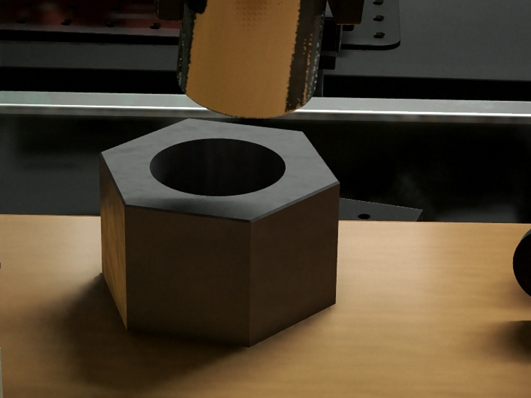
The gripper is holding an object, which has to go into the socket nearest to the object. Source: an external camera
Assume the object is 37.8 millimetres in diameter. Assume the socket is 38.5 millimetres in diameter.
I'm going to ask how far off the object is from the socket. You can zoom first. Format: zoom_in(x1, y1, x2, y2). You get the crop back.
zoom_in(80, 0, 410, 330)
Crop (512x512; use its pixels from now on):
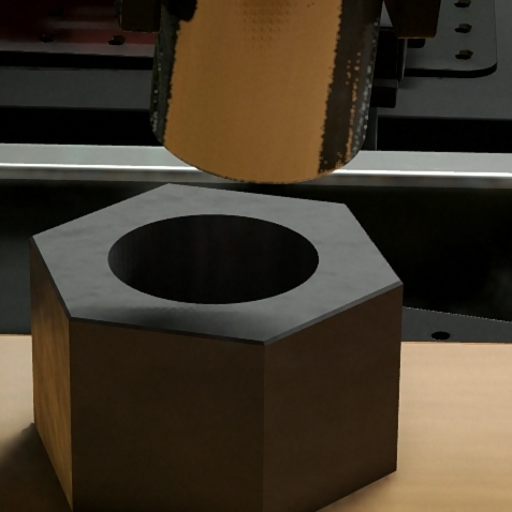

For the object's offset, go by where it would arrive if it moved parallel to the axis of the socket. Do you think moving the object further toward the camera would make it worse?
Yes

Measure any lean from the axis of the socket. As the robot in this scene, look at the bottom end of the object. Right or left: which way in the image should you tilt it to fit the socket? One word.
right

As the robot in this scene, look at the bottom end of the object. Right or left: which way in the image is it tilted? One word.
left

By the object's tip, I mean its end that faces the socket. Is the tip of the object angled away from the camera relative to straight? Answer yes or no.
yes
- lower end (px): (256, 128)
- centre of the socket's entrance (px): (213, 257)
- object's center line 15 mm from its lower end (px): (264, 54)
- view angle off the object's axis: 59°
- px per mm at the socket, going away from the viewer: 2.3

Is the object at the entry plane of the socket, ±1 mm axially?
no
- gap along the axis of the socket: 31 mm
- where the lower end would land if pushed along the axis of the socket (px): (255, 289)
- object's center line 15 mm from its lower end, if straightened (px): (257, 48)
